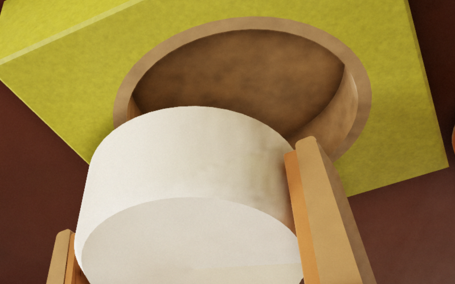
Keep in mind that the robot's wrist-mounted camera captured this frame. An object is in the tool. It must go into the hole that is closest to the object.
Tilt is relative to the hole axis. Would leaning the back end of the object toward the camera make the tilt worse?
Yes
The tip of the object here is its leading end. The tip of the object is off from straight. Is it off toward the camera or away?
away
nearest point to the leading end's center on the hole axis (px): [245, 144]
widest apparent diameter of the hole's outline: 232 px
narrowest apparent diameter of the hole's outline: 158 px
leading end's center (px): [195, 186]
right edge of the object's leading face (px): [302, 181]
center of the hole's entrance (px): [242, 121]
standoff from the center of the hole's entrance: 7.0 mm
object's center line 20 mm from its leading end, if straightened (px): [199, 260]
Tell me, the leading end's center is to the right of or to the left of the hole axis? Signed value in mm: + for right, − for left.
-12.3
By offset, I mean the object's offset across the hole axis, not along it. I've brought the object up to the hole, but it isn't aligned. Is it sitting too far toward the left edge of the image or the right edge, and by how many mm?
The left edge, 12.3 mm
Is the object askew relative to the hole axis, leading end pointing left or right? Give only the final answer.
right
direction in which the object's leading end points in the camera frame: [0.01, -0.71, 0.71]
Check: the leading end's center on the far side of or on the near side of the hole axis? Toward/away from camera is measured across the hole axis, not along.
far side
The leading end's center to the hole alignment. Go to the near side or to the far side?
near side
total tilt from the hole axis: 6 degrees
